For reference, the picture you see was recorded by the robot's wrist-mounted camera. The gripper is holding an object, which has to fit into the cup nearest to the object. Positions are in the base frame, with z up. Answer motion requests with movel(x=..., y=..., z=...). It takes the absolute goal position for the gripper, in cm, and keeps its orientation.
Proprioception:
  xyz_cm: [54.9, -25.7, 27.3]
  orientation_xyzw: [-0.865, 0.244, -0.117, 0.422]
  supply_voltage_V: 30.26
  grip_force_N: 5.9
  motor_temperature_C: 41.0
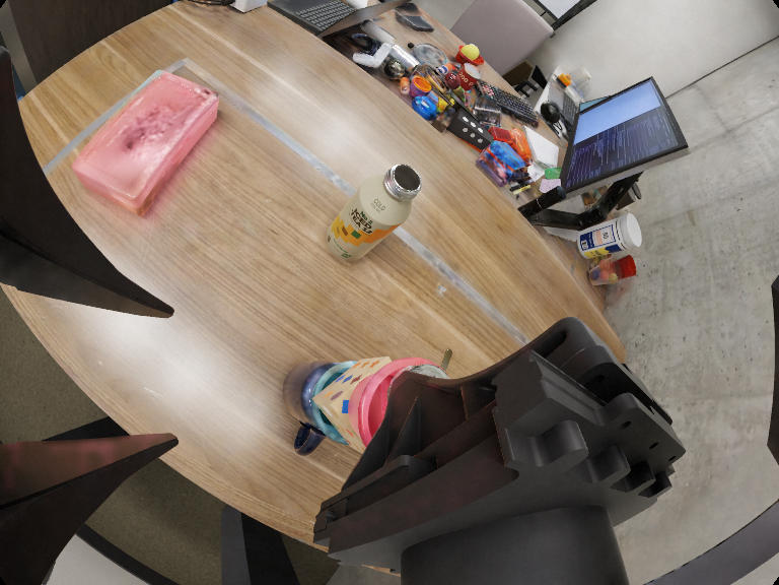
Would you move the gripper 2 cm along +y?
movel(x=54.9, y=-23.7, z=27.3)
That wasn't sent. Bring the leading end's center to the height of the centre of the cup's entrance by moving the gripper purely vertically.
movel(x=54.9, y=-25.7, z=26.9)
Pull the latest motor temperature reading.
41.0 C
